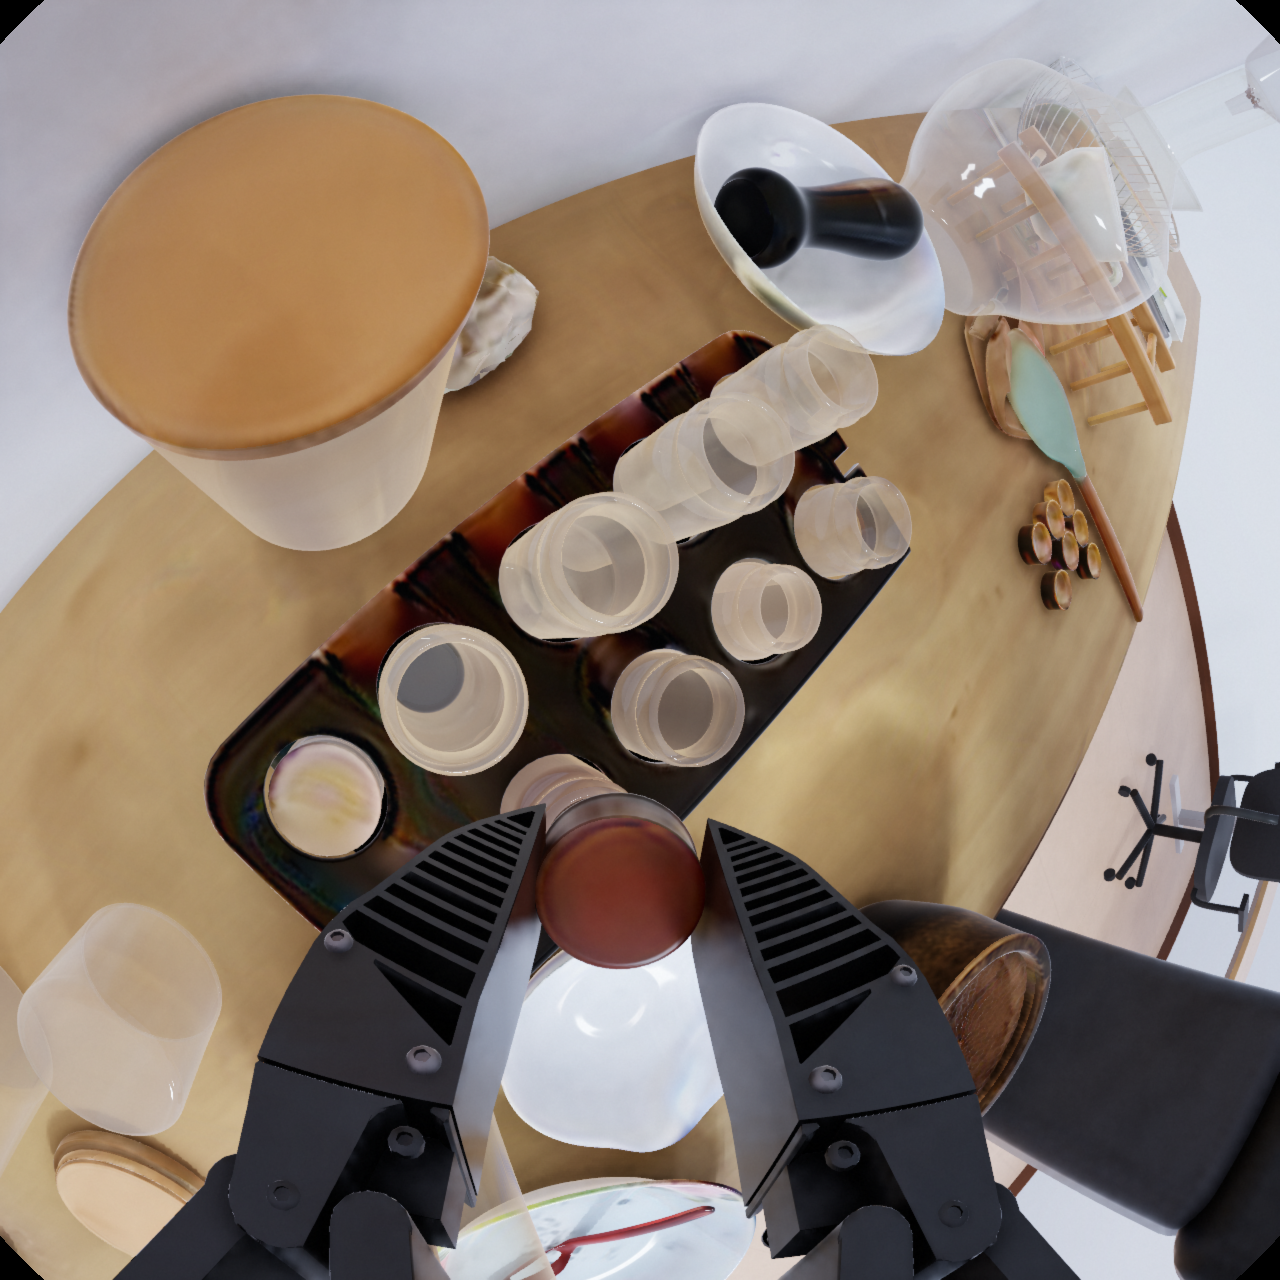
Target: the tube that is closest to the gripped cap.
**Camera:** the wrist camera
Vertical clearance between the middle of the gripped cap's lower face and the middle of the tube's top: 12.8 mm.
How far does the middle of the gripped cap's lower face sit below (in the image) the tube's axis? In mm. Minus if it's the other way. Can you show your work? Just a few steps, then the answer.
Leading end at [617, 867], tube at [595, 846]
Gap along the axis ≈ 12.8 mm
Pushed straight on, it lands at [596, 847]
Its miss has a component of 1.8 px down in the image
Scale that way ≈ 4.37 px/mm
Offset = 1.8 / 4.37 = 0.4 mm
Answer: 0.4

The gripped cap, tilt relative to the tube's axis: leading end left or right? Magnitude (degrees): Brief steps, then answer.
Leading end at [617, 867]
10 mm back along its center line: [619, 887]
If it were straight, that would be at [638, 886]
The difference has a component of 17.5 px left
At about 5.27 px/mm, that's 17.5 / 5.27 = 3.3 mm
Its tail end leans asin(3.3 / 10) = 19° that way, so its leading end points right
Answer: right, 19 degrees

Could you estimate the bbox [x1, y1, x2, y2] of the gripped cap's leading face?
[538, 791, 697, 937]

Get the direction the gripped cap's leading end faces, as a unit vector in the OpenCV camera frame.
[-0.07, 0.01, 1.00]

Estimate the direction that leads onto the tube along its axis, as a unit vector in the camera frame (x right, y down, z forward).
[-0.39, 0.01, 0.92]
